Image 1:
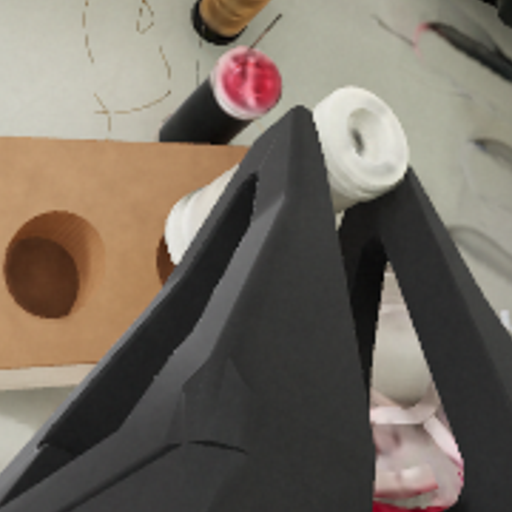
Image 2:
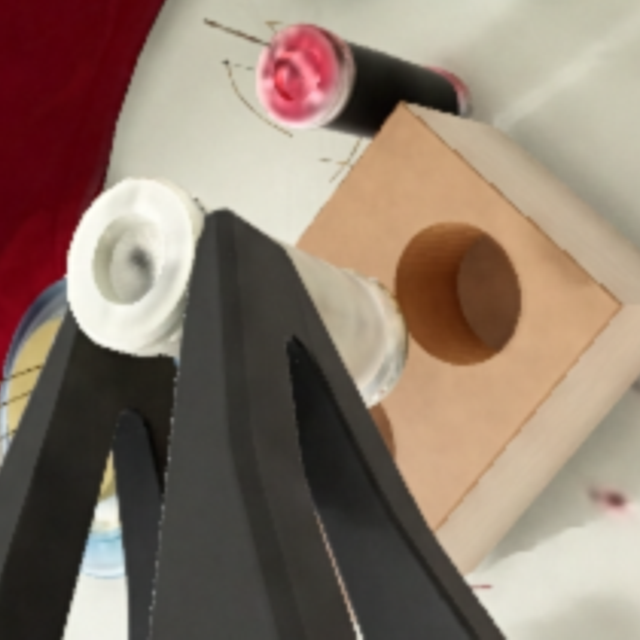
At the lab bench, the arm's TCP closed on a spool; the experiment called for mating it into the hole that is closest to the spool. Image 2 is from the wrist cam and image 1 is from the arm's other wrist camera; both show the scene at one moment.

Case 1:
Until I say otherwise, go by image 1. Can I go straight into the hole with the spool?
No. Swing the spool's rear end 10° left and 6° toward the bottom of the picture, pivoting on its leading end. Shift the spool 8.9 mm right and 1.8 mm toward the top of the picture. Then slide it straight in.
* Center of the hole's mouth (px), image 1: (201, 260)
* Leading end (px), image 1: (203, 239)
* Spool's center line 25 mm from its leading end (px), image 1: (268, 198)
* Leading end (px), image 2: (351, 340)
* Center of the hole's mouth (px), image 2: (455, 291)
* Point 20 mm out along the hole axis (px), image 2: (398, 292)
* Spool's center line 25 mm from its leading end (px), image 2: (268, 309)
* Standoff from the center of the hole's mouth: 25.2 mm
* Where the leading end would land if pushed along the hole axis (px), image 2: (427, 334)
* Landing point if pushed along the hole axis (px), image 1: (166, 264)
